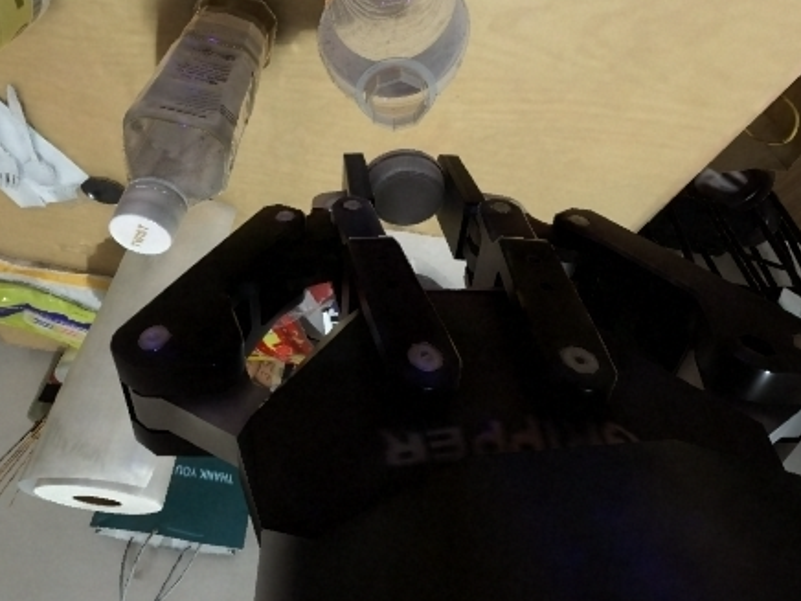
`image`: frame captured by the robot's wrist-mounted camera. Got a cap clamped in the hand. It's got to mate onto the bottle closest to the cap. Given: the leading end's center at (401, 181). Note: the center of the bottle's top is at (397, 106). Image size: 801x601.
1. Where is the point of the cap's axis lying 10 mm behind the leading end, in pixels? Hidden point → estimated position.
(405, 197)
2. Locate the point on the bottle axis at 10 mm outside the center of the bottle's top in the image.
(398, 122)
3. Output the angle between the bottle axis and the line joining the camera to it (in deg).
35°
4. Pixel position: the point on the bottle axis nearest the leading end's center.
(400, 147)
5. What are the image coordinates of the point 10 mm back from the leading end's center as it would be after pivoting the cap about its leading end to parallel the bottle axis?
(402, 201)
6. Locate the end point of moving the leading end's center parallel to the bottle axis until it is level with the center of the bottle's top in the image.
(398, 139)
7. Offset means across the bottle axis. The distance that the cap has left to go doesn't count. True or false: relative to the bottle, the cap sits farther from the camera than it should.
True
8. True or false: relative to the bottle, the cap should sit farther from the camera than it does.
False
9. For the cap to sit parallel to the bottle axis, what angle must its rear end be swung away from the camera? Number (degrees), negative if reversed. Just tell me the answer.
9
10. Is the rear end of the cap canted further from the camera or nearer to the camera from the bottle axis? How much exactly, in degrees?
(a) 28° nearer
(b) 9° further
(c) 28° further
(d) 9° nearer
d
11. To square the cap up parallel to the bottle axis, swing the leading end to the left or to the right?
Right
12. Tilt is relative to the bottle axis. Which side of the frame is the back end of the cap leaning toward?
Right
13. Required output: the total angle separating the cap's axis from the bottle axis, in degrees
10°
